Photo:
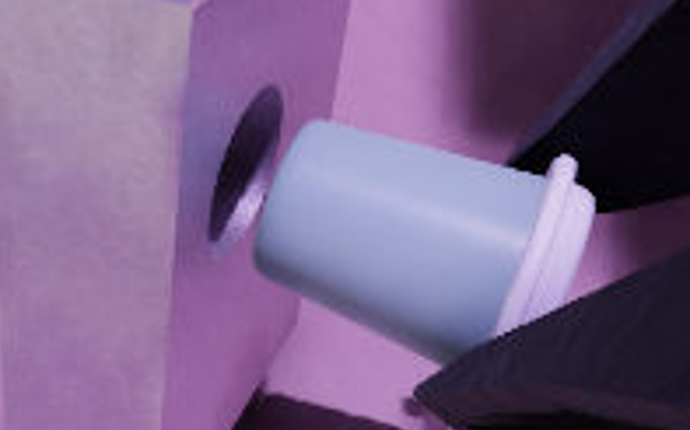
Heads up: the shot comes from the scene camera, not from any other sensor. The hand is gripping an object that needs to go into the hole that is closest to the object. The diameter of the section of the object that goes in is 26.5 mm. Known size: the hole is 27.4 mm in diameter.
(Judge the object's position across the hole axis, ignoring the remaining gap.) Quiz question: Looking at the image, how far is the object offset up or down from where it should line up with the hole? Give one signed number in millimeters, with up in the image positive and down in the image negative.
-1.6 mm

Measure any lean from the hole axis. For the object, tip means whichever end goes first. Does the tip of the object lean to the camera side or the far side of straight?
It leans to the camera side, by 5°.

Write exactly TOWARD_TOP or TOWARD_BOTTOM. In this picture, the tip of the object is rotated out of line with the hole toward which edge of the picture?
TOWARD_TOP

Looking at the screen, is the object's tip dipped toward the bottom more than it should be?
No
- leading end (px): (281, 194)
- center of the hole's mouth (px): (247, 172)
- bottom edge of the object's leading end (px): (252, 271)
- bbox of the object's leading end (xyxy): [248, 117, 312, 271]
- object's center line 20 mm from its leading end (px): (409, 242)
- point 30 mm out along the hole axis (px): (439, 235)

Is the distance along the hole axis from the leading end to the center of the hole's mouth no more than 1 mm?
no
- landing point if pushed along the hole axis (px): (242, 182)
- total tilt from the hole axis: 5°
